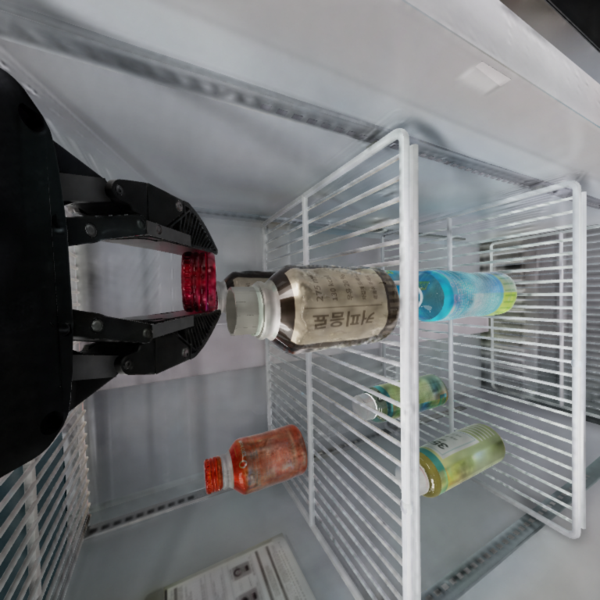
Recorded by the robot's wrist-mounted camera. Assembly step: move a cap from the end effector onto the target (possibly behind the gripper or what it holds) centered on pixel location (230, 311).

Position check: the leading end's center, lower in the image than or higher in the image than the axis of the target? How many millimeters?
higher, 20 mm
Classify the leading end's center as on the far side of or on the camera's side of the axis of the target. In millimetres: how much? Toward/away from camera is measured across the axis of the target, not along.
Can't tell exactly from this view: probably between 5 mm to the camera's side and 8 mm to the far side. I'd look again from closer, or from another side.
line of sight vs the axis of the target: 78°
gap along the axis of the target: 9 mm
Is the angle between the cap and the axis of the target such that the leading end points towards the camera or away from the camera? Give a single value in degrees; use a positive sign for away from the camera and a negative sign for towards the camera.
-6
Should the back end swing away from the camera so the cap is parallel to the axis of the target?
no
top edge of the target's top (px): (229, 286)
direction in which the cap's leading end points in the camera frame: [0.94, -0.02, 0.35]
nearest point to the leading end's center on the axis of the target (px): (216, 312)
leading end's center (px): (215, 282)
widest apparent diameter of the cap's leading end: 59 px
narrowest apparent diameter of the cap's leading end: 4 px
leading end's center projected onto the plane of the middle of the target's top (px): (229, 282)
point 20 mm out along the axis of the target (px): (199, 313)
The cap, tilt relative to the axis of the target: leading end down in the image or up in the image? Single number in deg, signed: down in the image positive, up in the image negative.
1
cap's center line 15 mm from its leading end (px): (190, 282)
